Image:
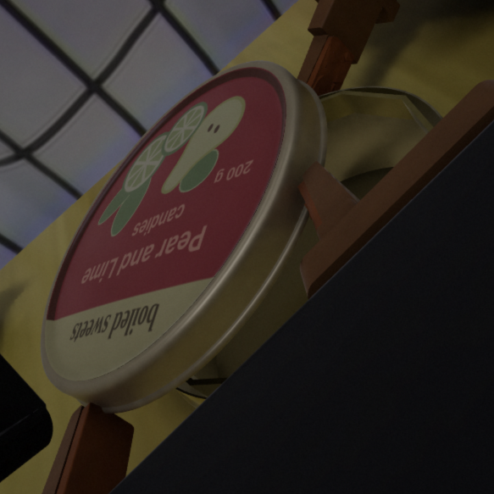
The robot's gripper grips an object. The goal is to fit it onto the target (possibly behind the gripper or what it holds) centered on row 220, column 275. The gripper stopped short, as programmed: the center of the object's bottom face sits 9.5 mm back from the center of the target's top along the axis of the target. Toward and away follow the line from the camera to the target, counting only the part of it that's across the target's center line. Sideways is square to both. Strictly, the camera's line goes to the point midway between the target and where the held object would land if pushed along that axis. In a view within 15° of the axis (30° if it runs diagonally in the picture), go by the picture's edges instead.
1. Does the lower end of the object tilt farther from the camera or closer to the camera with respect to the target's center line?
closer
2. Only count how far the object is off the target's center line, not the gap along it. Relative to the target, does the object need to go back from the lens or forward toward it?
Forward toward the lens, 14 mm.
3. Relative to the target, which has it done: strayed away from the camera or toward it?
away
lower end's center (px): (182, 230)
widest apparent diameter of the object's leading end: 389 px
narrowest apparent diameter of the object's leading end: 170 px
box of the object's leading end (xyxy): [67, 80, 328, 413]
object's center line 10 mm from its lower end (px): (153, 210)
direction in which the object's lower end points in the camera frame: [0.68, 0.51, 0.52]
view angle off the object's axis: 65°
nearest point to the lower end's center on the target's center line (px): (253, 197)
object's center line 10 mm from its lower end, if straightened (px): (157, 207)
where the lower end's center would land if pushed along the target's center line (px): (205, 250)
